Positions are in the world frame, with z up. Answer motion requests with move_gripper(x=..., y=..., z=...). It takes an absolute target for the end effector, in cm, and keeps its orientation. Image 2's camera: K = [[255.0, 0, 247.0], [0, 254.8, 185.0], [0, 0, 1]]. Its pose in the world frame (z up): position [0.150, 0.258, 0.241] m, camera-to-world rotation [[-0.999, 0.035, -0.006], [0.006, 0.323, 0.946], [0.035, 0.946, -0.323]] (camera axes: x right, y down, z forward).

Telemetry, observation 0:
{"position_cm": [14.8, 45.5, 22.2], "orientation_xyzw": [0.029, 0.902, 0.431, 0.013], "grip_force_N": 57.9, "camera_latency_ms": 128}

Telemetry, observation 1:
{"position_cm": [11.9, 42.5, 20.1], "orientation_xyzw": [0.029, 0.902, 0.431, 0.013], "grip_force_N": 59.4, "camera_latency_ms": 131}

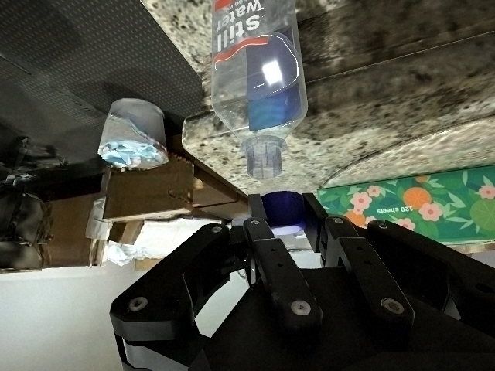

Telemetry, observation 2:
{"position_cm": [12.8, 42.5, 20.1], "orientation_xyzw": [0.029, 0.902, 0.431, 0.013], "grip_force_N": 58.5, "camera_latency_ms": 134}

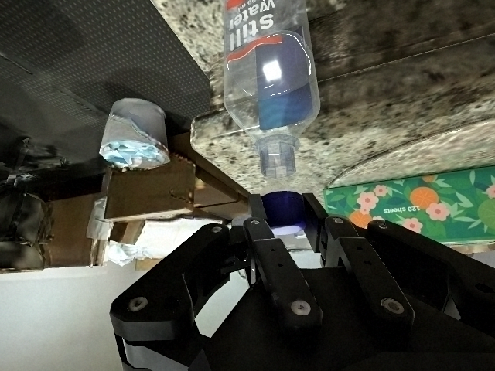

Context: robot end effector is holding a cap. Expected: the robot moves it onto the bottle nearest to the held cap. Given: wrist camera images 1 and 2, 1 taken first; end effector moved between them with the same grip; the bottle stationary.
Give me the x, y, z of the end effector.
[12.8, 42.5, 20.1]
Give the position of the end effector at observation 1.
[11.9, 42.5, 20.1]
